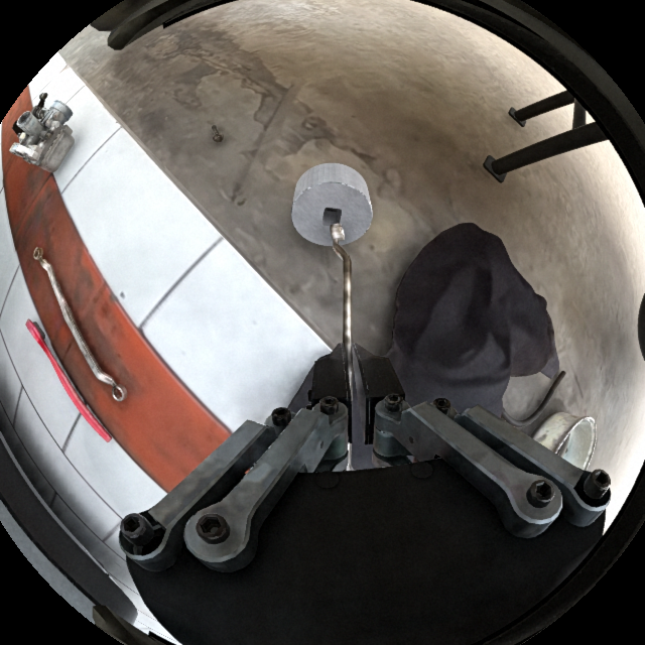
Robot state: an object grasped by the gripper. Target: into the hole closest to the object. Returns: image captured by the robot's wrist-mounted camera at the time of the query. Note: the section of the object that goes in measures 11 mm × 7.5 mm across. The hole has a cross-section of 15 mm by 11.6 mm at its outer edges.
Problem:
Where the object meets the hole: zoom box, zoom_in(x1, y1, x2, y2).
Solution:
zoom_in(270, 170, 380, 280)
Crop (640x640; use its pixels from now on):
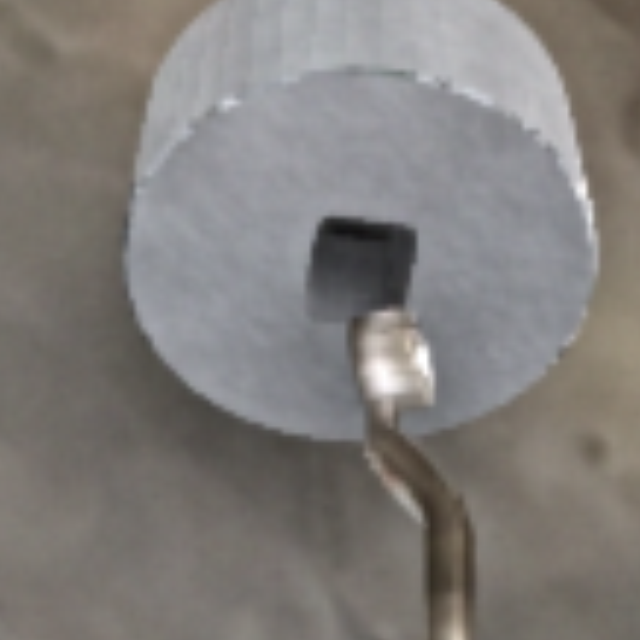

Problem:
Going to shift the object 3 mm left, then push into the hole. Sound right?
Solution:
Not yet. Swing the object's tail end 16° toward the camera, pivoting on its leading end. Turn it 23° clockwise, as seen from its tail end. Then make that move, and guide it straight in.

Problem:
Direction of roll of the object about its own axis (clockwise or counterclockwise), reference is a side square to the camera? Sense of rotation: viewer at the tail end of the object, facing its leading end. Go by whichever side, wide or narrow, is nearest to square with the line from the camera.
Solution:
counterclockwise
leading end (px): (387, 319)
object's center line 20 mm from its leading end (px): (390, 478)
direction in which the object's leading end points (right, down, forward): [0.01, -0.97, 0.25]
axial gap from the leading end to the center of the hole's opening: 9 mm
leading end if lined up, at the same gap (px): (359, 321)
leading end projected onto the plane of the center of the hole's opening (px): (385, 272)
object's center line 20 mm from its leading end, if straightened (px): (390, 444)
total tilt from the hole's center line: 16°
